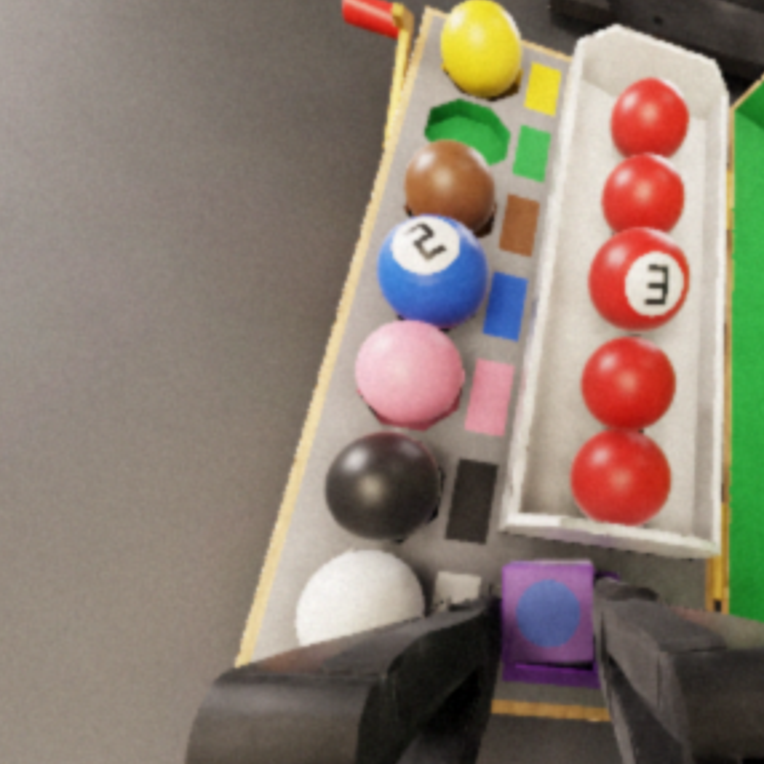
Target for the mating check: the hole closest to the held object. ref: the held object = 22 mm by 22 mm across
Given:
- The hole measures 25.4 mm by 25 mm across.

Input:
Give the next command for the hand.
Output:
Tilt the held object's rear end 15 degrees right and 5 degrees toward the top of the picture, pivoting on its leading end. Roll it 9 degrees clockwise, as seen from its rear end. Shift the held object 6 mm right and 7 mm toward the bottom of the picture. Then guide it straight in.

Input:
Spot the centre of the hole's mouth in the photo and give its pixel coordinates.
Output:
x=564, y=624

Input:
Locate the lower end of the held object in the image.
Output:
x=551, y=601

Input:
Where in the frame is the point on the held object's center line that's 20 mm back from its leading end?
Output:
x=548, y=612

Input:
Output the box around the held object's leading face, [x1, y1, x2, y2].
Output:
[511, 559, 592, 644]

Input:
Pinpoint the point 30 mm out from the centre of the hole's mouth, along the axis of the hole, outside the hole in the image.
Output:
x=597, y=634

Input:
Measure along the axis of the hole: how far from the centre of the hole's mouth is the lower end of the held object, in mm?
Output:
Can't tell exactly at this size: about 0 to 15 mm. A closer look would settle it.

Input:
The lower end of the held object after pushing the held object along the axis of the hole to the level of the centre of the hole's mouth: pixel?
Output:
x=545, y=600

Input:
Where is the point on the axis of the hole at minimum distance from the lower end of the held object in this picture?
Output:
x=571, y=626
